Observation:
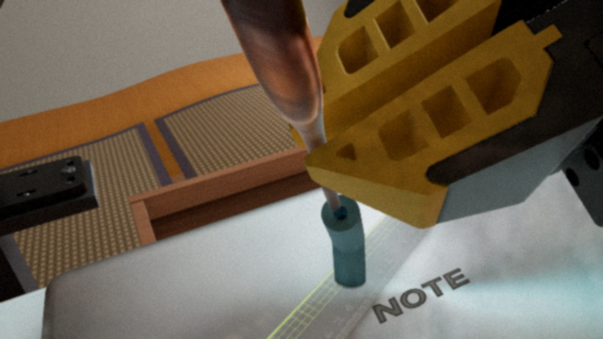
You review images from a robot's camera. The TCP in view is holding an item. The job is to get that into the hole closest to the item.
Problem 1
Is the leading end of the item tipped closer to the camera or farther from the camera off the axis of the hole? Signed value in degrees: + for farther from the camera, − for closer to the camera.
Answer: 1

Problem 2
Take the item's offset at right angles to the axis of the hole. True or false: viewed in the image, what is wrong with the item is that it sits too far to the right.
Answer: False

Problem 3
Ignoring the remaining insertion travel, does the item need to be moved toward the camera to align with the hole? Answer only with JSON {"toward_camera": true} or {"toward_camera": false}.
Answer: {"toward_camera": true}

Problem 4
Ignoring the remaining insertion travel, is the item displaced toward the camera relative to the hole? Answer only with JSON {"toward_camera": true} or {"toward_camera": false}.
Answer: {"toward_camera": false}
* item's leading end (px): [335, 207]
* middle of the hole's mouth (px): [340, 212]
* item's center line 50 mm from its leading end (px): [319, 158]
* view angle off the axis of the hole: 19°
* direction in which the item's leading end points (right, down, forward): [0.17, 0.39, 0.90]
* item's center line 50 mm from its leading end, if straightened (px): [318, 157]
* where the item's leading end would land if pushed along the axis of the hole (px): [335, 207]
